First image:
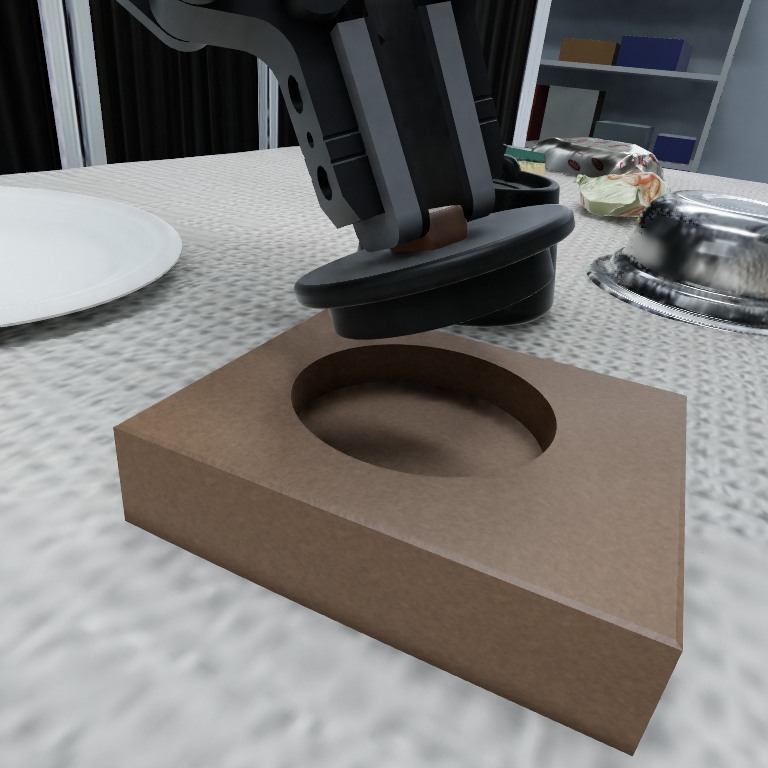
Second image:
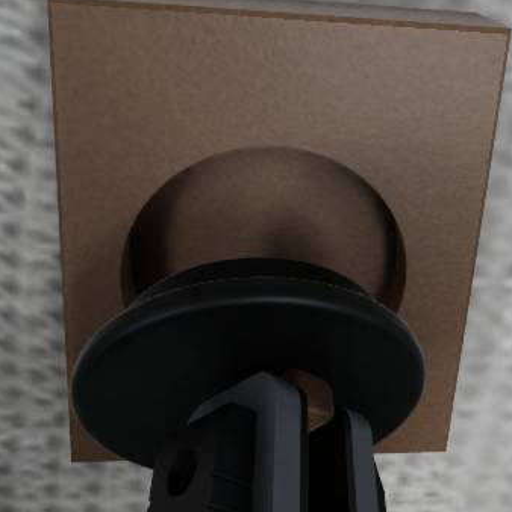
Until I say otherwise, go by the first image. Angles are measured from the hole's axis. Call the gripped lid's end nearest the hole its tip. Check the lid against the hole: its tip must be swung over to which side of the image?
Left

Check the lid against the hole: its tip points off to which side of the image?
Right

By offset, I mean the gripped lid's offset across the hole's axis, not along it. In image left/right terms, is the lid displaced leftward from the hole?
No

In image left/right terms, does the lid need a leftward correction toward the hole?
Yes

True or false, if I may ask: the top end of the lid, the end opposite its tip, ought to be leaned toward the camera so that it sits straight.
True

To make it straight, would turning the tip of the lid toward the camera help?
No

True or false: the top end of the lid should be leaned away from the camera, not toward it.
False

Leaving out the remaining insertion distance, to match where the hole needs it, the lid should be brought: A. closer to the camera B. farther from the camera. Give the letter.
A

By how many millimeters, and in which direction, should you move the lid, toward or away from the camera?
2.7 mm toward the camera
